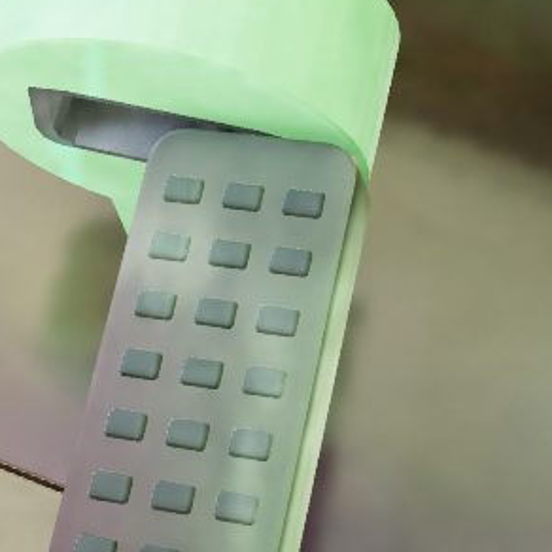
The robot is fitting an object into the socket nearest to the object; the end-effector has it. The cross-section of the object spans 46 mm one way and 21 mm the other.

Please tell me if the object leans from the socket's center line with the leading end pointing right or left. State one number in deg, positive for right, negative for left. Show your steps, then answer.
Leading end at (267, 152)
50 mm back along its center line: (216, 371)
If it were straight, that would be at (214, 371)
The difference has a component of 2.3 px right
At about 4.91 px/mm, that's 2.3 / 4.91 = 0.5 mm
Its tail end leans asin(0.5 / 50) = 1° that way, so its leading end points left
So: -1
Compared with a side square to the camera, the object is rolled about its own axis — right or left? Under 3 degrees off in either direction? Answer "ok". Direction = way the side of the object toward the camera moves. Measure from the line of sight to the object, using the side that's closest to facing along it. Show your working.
Across its leading end, its midline runs from (180, 143) to (356, 161)
Square to the camera, that would run from (177, 131) to (357, 173)
So it's rolled about 17° left
So: Left
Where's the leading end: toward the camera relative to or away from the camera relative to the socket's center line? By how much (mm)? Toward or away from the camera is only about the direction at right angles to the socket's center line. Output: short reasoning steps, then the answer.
Leading end at (267, 152), socket at (164, 139)
Gap along the axis ≈ 1.7 mm
Pushed straight in, it lands at (268, 144)
Its miss has a component of 20.4 px toward the camera
Scale that way ≈ 1.78 px/mm
Offset = 20.4 / 1.78 = 11.5 mm
So: Toward, 11.5 mm
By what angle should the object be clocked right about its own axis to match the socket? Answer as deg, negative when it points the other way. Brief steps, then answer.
Across its leading end, its midline runs from (180, 143) to (356, 161)
Matched to the socket, that would run from (177, 134) to (358, 170)
So it's rolled about 13° left
So: 13
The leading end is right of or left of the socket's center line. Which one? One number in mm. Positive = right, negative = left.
22.1
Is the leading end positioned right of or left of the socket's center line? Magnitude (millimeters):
Right, 22.1 mm
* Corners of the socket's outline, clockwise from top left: (45, 90), (281, 139), (279, 187), (55, 139)
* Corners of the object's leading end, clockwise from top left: (169, 123), (349, 142), (364, 180), (190, 161)
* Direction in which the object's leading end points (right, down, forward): [0.24, -0.89, 0.40]
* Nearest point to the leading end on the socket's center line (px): (162, 146)
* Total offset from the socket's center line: 24.9 mm
